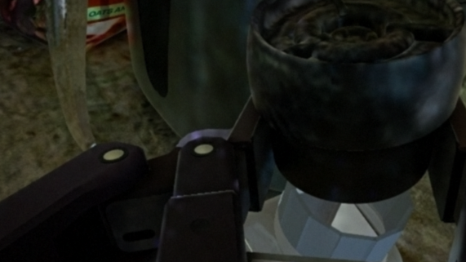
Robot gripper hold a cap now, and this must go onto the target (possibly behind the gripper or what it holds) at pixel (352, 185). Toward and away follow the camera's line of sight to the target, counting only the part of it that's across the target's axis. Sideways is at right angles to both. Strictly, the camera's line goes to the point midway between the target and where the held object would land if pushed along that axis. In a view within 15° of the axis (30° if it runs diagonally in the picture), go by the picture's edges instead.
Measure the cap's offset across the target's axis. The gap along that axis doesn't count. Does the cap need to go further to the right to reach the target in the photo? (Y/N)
Y
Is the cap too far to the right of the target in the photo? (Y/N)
N
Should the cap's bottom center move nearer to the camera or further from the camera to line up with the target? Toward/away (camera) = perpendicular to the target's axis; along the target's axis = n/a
nearer
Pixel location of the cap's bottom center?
[349, 146]
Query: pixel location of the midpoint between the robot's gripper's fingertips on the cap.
[349, 110]
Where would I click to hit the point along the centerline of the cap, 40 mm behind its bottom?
[354, 20]
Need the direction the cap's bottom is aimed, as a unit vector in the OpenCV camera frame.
[0.07, 0.74, 0.66]
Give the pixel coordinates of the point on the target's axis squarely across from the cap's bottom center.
[366, 156]
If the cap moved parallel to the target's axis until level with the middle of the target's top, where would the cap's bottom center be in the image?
[336, 176]
